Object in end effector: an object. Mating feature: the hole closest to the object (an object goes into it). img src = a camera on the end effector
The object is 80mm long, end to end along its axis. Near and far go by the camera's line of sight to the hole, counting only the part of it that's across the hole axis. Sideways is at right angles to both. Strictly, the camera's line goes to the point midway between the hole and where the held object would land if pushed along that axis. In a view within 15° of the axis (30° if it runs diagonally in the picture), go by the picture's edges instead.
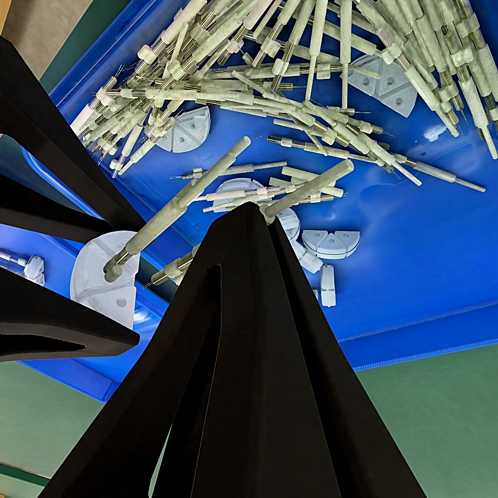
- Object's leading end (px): x=138, y=291
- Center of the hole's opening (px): x=121, y=302
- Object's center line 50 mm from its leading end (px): x=240, y=230
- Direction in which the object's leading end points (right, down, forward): [-0.67, 0.36, 0.65]
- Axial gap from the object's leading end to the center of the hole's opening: 7.2 mm
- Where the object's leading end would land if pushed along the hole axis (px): x=127, y=299
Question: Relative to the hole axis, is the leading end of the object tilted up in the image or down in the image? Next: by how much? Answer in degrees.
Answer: Up, 4°
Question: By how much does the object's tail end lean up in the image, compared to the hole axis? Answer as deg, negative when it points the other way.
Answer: -4
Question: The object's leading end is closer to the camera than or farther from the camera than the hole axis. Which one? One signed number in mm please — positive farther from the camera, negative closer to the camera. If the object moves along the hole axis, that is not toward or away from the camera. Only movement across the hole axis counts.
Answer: 2.5
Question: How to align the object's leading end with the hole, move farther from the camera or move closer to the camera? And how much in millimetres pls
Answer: Closer, 2.5 mm
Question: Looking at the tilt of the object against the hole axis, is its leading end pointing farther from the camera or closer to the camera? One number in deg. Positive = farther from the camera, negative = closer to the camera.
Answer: 5
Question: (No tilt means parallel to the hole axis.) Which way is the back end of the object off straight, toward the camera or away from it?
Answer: Toward the camera, by 5°.
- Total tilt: 6°
